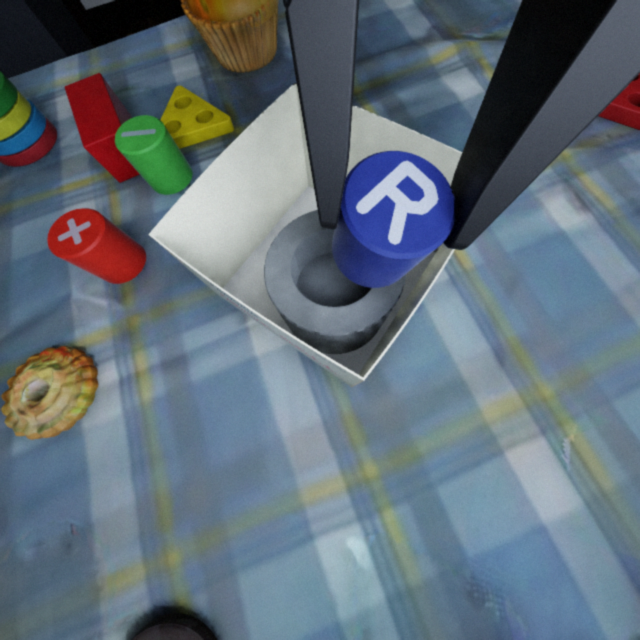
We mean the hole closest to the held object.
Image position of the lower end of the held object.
(371, 249)
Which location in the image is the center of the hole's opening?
(333, 265)
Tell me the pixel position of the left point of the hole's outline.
(291, 261)
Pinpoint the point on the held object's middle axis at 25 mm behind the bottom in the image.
(395, 209)
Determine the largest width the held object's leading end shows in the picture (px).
81 px
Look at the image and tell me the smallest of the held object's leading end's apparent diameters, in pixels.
75 px
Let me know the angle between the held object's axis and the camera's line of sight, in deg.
26.5 degrees
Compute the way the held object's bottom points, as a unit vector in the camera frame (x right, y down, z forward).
[-0.04, 0.13, 0.99]
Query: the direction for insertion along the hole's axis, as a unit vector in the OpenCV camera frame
[0.06, 0.28, 0.96]
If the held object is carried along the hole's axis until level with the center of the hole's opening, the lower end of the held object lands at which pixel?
(369, 257)
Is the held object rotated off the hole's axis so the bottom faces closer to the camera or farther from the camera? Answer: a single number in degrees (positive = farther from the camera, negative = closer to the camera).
8.0
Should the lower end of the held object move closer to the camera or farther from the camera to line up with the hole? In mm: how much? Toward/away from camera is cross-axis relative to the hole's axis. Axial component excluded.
Closer, 4.9 mm
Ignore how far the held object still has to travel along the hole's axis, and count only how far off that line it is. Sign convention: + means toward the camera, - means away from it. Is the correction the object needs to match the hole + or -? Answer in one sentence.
The correction is +.
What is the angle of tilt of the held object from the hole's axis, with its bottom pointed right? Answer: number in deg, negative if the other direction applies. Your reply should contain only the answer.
-6.6
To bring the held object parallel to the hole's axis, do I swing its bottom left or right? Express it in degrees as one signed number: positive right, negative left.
6.6
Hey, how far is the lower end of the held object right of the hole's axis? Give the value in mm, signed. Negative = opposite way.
12.7
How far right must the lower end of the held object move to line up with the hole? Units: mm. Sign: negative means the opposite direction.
-12.7
